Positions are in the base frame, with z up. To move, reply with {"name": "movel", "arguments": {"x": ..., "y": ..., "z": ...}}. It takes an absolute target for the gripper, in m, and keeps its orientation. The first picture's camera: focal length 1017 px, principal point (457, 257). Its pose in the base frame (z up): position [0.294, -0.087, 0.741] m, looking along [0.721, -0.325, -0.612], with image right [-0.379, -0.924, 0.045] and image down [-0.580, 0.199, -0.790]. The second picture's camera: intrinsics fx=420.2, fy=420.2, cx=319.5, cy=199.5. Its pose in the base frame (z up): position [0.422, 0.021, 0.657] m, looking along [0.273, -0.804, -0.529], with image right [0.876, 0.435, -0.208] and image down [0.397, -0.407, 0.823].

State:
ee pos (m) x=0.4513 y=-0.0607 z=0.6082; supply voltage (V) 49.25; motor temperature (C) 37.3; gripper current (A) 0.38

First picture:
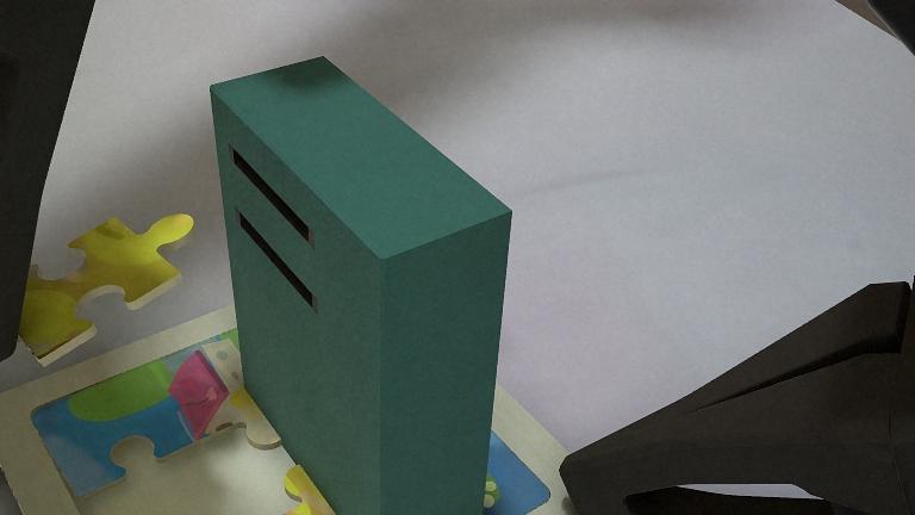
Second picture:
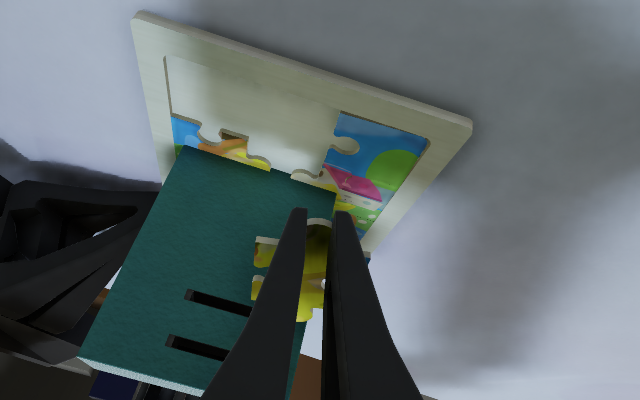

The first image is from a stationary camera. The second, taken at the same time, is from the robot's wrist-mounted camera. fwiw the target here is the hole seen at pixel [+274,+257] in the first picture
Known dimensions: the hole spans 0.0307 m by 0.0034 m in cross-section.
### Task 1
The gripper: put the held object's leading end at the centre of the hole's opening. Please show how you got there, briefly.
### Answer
Now at x=0.4513 y=-0.0607 z=0.6082
Move by x=-0.0169 y=-0.0126 z=-0.0004
x: 0.4513 - 0.0169 = 0.4344
y: -0.0607 - 0.0126 = -0.0733
z: 0.6082 - 0.0004 = 0.6078
Answer: {"name": "movel", "arguments": {"x": 0.4344, "y": -0.0733, "z": 0.6078}}

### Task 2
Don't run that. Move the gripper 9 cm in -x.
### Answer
{"name": "movel", "arguments": {"x": 0.3613, "y": -0.0607, "z": 0.6082}}

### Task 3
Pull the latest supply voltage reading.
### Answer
49.25 V
